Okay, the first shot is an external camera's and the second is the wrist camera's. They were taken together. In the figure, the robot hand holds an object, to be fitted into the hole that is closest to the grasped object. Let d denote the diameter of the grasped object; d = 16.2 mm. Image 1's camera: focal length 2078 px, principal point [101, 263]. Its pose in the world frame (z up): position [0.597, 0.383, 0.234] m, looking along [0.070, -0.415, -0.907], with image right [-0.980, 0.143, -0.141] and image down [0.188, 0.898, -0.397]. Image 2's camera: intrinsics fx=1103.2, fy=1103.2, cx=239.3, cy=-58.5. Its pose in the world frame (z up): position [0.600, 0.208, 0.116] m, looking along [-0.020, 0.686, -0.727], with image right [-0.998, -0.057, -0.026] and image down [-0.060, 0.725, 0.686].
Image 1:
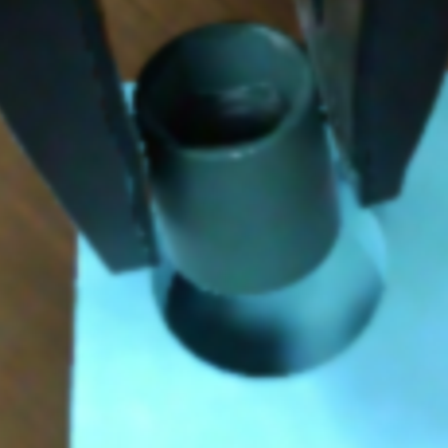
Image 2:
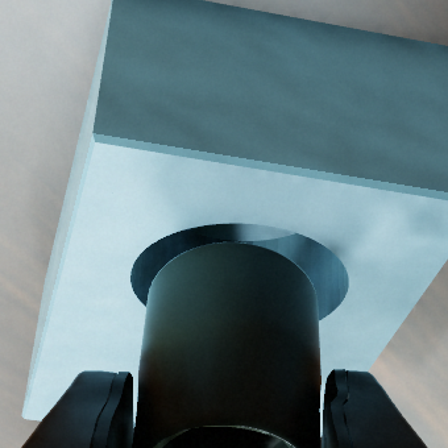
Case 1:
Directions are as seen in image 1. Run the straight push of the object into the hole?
No. Tilt the object's tail end 15° toward the camera, pivoting on its leading end. Move the object 2.4 mm toward the camera. Then push it straight in.
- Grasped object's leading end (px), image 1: [252, 228]
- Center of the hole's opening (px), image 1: [267, 265]
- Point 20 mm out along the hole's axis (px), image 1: [250, 168]
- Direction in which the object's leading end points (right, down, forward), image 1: [0.18, 0.62, 0.77]
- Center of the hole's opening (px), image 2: [239, 283]
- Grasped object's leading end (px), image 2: [232, 302]
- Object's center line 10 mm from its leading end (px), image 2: [229, 389]
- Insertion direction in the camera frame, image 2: [0.03, -0.69, 0.73]
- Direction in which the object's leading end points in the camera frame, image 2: [0.02, -0.47, 0.88]
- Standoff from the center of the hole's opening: 3.3 mm
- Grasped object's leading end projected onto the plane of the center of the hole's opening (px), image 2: [233, 270]
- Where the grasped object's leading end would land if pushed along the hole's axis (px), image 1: [255, 243]
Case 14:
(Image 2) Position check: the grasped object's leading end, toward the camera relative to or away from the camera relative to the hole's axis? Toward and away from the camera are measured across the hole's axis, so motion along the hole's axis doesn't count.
Toward
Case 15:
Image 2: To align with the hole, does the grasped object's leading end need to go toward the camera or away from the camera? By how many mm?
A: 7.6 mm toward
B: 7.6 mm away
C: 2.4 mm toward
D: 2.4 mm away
D
